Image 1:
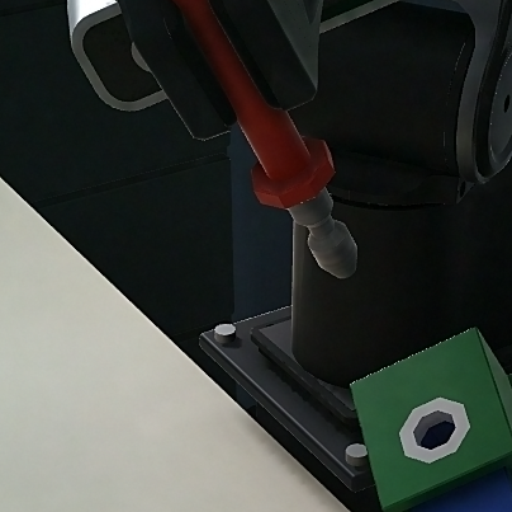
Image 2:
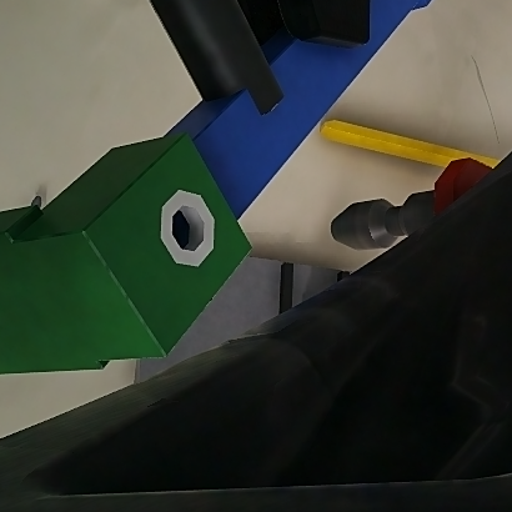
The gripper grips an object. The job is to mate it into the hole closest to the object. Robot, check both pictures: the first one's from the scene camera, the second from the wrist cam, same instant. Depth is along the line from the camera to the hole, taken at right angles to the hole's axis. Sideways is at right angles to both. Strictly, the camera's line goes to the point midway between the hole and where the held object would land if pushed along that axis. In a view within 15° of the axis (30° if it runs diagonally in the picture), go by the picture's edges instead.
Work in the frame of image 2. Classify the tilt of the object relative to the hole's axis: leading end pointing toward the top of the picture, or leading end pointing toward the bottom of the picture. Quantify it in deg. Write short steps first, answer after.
Leading end at (337, 229)
10 mm back along its center line: (401, 220)
If it were straight, that would be at (406, 221)
The difference has a component of 1.1 px toward the top of the picture
At about 8.37 px/mm, that's 1.1 / 8.37 = 0.1 mm
Its rear end leans asin(0.1 / 10) = 1° that way, so its leading end points toward the bottom of the picture
Answer: 1° down

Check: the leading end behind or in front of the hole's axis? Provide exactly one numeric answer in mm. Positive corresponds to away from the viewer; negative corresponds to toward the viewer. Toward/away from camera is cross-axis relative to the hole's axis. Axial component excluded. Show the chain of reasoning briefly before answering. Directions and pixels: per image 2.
Image 2: leading end at (337, 229), hole at (187, 228)
Image 1: leading end at (346, 271), hole at (434, 430)
Let g be the gap along the axis, d the offset away from image 2's camera, and s the offset downward in image 2
s ≈ 3.0 mm
In image 2 it looks 18.0 mm out along the axis: 0.73 g + 0.69 d - 0.01 s = 18.0
In image 1 it looks 25.7 mm out along the axis: 0.65 g - 0.53 d + 0.55 s = 25.7
Solving: g = 31.3 mm, d = -7.0 mm
Answer: -7.0

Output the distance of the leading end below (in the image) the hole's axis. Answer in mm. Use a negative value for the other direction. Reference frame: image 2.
3.0

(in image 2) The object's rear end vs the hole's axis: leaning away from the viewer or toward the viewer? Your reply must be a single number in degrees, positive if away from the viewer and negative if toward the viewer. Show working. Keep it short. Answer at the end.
If it were straight, the object would be seen about 56° from end-on
It's seen about 49° from end-on
Its rear end leans 56 - 49 = 7° toward the viewer, so its leading end points away from the viewer
Answer: -7
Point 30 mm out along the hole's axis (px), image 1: (354, 318)
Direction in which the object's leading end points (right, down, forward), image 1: [0.36, 0.66, 0.66]
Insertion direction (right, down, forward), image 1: [0.41, 0.58, 0.71]
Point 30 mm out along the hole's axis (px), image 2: (354, 204)
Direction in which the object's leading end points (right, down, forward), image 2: [-0.80, 0.13, 0.59]
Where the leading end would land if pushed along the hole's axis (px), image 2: (156, 253)
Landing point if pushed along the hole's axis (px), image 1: (430, 390)

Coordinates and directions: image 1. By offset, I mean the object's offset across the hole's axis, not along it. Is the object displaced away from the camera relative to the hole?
Yes

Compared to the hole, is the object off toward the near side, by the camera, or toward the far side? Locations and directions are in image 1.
Toward the far side, 7.0 mm.

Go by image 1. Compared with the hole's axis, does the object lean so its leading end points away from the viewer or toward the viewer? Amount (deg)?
4° toward
